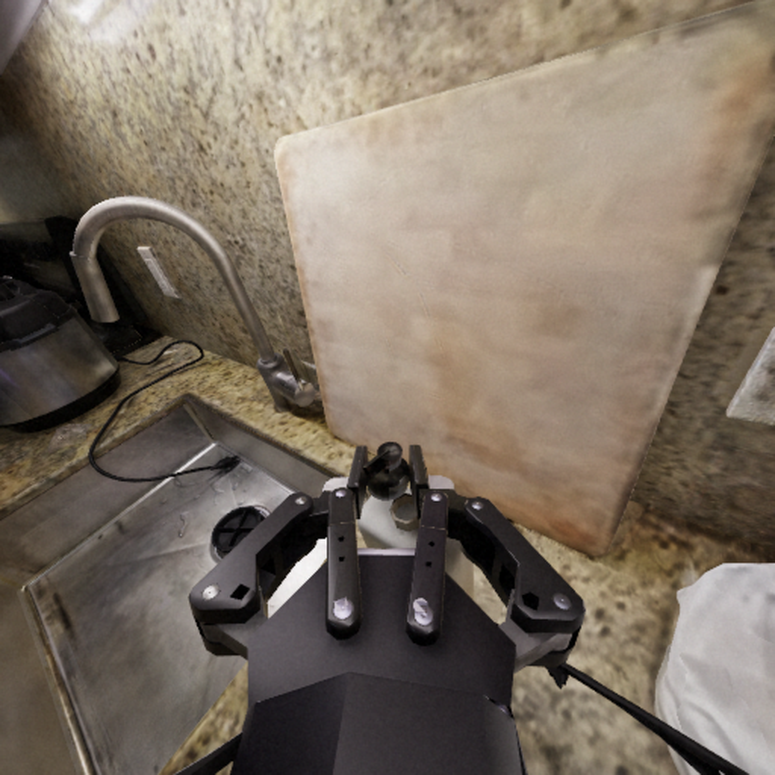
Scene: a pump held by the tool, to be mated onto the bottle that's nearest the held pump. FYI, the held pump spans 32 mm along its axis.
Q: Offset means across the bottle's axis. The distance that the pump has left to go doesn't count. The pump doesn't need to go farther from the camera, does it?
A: No, it doesn't.
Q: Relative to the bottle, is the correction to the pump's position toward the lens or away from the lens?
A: Toward the lens
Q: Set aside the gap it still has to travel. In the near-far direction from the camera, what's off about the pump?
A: It's too far from the camera.
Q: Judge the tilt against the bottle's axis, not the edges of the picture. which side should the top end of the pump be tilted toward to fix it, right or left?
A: left
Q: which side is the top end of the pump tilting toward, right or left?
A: right
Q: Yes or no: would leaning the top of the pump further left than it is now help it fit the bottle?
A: yes
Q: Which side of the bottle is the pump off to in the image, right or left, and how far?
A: Left, 7 mm
